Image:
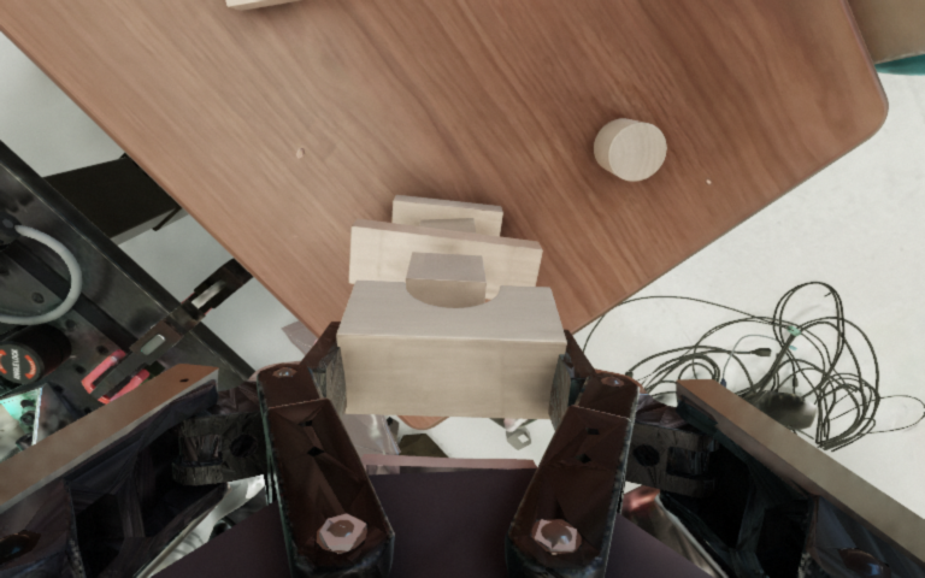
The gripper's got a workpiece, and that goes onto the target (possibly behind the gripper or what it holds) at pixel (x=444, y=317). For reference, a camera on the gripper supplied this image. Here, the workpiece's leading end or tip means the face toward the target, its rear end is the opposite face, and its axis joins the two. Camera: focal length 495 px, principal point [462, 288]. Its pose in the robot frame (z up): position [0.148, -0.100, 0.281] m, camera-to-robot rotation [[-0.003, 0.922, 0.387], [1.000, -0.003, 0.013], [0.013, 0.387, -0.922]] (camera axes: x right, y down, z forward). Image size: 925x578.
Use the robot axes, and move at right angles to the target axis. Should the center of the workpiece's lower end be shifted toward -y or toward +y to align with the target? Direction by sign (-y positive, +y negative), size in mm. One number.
3.0
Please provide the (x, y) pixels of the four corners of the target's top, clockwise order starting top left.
[404, 277], [487, 281], [481, 355], [403, 352]
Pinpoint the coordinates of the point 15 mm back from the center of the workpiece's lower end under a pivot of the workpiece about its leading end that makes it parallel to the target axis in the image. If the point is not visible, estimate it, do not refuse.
[451, 343]
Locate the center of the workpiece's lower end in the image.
[451, 320]
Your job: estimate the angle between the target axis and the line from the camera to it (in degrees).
26
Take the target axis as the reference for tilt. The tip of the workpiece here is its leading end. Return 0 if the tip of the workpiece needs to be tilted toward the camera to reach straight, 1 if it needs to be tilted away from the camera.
1
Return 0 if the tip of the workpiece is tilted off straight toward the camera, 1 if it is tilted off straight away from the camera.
0
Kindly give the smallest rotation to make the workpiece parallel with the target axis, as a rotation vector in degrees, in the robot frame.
[-1, -9, 0]
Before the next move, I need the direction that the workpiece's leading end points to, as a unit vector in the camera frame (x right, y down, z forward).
[0.00, -0.53, 0.85]
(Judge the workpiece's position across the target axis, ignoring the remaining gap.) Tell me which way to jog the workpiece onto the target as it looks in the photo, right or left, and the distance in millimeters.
Left, 2.7 millimeters
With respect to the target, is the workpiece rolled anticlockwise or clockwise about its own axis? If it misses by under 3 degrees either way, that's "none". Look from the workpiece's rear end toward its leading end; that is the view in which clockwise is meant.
none
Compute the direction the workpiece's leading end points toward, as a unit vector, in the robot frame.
[-0.15, 0.01, -0.99]
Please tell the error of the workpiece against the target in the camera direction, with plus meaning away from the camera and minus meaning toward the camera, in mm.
-8.0 mm
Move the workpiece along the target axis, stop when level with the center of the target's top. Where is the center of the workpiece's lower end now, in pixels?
[452, 298]
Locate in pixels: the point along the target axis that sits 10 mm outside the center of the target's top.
[443, 330]
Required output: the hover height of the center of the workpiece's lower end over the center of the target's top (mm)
18.3
